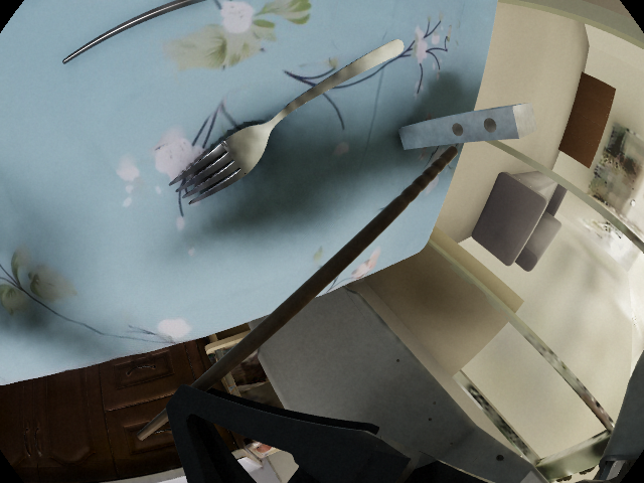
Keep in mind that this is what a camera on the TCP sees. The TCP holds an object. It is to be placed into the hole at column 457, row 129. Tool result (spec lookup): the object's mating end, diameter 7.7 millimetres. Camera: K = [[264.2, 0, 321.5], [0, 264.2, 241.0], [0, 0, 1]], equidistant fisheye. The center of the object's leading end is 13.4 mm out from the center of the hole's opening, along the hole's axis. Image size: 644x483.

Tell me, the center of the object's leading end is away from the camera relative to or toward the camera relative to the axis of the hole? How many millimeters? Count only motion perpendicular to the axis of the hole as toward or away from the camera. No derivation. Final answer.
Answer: 1 mm away
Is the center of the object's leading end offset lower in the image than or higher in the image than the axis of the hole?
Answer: lower
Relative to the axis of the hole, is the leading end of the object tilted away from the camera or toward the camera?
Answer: away
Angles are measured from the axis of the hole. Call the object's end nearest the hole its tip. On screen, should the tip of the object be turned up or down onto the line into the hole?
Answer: down
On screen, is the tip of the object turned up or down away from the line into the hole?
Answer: up
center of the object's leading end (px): [453, 150]
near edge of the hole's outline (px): [462, 127]
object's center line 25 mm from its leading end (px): [437, 166]
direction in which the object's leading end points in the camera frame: [0.71, -0.62, 0.34]
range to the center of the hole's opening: 19.9 cm
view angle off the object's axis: 36 degrees
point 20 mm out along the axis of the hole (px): [441, 134]
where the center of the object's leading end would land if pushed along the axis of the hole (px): [463, 146]
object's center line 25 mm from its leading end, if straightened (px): [430, 159]
